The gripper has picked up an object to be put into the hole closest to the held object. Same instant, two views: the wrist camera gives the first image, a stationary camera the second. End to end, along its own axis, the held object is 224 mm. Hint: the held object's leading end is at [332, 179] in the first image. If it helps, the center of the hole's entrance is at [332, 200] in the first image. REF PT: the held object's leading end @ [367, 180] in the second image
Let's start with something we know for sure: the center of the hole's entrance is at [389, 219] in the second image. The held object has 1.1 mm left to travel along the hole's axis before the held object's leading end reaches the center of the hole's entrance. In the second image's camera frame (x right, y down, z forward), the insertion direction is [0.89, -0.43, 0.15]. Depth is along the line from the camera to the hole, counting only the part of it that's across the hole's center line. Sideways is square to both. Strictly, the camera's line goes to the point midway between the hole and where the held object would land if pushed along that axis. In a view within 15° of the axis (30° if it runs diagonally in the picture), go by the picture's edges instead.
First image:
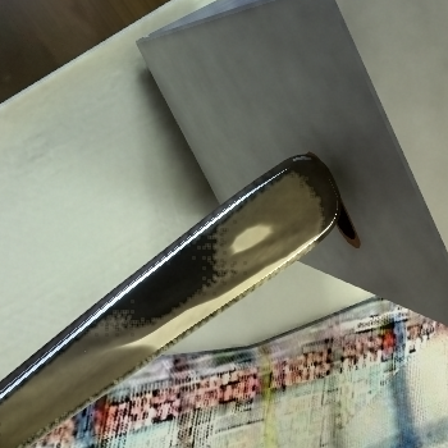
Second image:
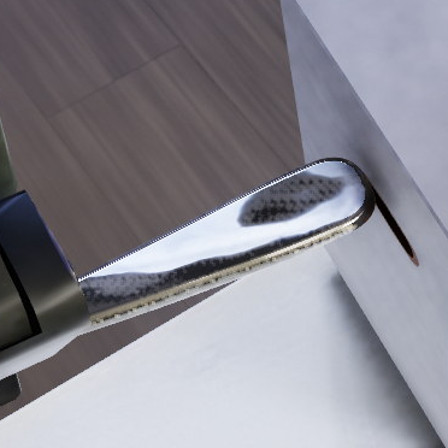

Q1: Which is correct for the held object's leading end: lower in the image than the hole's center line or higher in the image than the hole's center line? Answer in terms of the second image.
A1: higher

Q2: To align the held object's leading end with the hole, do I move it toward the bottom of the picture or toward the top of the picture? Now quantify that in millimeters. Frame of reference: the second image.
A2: 9.6 mm down

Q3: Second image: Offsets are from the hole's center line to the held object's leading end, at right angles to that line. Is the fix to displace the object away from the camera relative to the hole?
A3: Yes

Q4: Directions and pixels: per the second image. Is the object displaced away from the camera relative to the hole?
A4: No

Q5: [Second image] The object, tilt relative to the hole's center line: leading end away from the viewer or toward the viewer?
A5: away

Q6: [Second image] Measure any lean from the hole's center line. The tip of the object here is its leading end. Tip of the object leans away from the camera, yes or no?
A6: Yes

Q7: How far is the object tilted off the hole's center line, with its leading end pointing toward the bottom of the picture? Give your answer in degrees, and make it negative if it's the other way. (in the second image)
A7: 2

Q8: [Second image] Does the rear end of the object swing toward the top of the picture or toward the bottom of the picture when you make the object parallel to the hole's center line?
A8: down

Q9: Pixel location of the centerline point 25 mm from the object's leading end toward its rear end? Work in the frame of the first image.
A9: [241, 246]

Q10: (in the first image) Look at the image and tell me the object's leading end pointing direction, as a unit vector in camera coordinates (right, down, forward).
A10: [0.75, -0.45, 0.49]

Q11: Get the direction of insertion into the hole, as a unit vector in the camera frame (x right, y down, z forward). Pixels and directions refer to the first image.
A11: [0.77, -0.46, 0.45]

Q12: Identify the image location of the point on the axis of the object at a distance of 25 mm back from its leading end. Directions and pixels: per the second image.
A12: [263, 226]

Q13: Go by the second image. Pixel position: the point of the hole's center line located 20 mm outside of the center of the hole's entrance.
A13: [307, 259]

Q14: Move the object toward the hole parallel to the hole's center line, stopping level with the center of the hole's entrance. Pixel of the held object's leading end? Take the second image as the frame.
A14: [372, 178]

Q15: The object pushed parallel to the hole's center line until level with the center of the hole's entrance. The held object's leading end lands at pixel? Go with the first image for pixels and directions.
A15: [336, 176]

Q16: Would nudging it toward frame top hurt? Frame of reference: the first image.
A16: Yes

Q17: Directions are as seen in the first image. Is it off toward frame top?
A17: Yes
